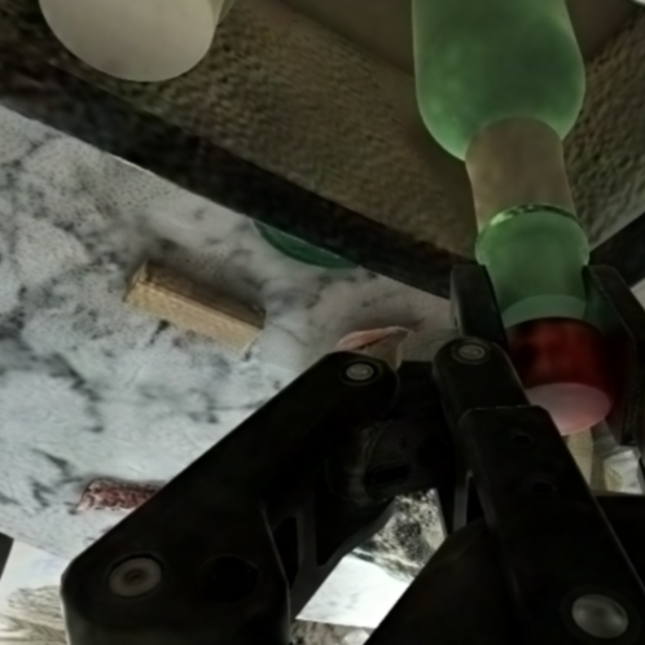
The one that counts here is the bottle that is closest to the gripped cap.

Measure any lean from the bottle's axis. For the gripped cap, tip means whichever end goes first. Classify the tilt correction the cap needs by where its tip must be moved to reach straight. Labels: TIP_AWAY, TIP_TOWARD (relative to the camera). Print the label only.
TIP_AWAY

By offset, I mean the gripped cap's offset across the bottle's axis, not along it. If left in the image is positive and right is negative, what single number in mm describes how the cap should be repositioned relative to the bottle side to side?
-1 mm

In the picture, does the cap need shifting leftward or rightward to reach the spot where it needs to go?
It needs shifting rightward.

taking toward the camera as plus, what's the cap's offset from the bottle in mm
+9 mm

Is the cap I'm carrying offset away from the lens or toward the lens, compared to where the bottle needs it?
It's offset toward the lens.
